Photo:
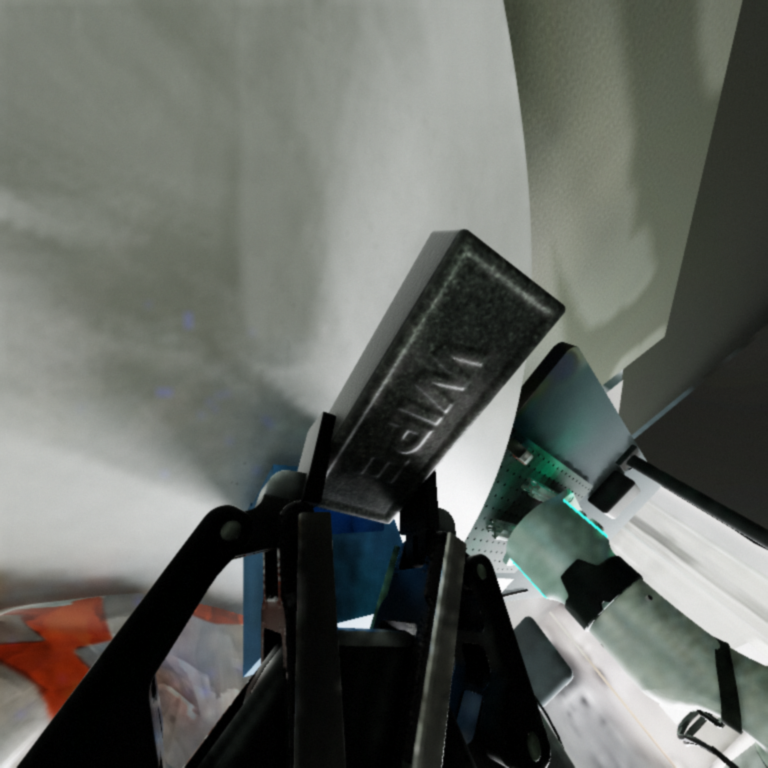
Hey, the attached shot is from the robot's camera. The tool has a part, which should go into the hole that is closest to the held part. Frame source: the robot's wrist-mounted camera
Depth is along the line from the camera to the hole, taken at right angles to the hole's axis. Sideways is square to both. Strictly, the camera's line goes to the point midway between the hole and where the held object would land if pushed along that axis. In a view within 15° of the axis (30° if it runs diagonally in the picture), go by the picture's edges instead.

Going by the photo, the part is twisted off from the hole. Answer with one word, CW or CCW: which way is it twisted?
CW

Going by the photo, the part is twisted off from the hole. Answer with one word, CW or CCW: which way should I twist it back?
CCW

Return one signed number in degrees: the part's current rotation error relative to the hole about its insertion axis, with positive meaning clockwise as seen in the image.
14

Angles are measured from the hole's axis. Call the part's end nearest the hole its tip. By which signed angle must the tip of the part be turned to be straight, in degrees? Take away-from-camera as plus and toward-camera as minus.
+3°

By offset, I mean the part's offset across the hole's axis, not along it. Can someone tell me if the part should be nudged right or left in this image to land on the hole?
It should be nudged right.

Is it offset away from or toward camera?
Toward

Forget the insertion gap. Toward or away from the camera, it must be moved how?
Away from the camera
